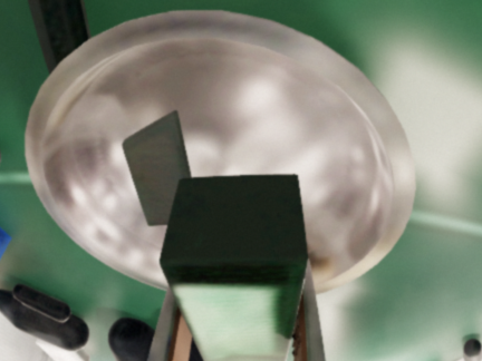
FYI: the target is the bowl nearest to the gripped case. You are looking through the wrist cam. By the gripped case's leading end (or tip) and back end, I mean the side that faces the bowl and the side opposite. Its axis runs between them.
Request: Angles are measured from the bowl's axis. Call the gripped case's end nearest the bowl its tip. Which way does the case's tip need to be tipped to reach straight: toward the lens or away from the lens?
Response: Toward the lens, by 4°.
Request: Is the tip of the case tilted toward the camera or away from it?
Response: away
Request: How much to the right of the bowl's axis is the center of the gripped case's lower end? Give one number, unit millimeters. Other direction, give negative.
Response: 20.7
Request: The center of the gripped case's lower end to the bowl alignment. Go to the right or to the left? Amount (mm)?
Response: Left, 20.7 mm
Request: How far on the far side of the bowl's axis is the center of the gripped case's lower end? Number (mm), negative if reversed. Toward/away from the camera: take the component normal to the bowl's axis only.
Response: 11.6
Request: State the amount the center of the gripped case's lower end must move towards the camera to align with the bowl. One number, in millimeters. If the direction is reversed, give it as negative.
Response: 11.6
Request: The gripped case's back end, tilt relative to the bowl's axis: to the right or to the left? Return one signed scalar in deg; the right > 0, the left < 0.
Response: 4
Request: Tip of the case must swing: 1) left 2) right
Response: 2
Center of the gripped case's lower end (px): [244, 255]
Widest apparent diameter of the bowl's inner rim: 355 px
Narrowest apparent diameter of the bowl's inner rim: 253 px
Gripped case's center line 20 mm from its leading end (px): [242, 290]
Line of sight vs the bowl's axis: 51 deg
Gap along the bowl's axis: 10.6 mm
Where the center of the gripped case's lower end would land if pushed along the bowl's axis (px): [246, 238]
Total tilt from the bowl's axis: 6 deg
